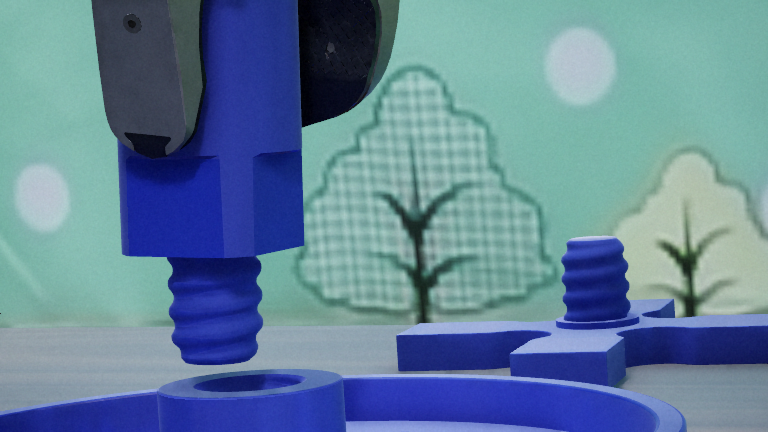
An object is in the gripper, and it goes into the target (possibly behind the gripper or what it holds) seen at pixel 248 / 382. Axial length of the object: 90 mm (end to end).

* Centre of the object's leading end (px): [218, 360]
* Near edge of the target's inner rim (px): [249, 390]
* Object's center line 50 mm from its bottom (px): [211, 148]
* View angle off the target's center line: 81.9°
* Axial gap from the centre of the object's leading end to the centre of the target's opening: 0.52 cm
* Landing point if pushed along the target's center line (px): [220, 382]
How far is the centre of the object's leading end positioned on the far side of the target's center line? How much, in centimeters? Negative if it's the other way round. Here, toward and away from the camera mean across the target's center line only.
0.38
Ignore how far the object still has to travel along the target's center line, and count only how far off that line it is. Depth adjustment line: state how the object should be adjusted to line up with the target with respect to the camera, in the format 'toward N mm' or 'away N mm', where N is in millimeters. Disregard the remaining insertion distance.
toward 3.8 mm
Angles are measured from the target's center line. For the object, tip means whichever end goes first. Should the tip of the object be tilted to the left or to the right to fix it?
The tip should be tilted to the right.
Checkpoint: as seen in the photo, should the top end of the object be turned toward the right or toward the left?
left
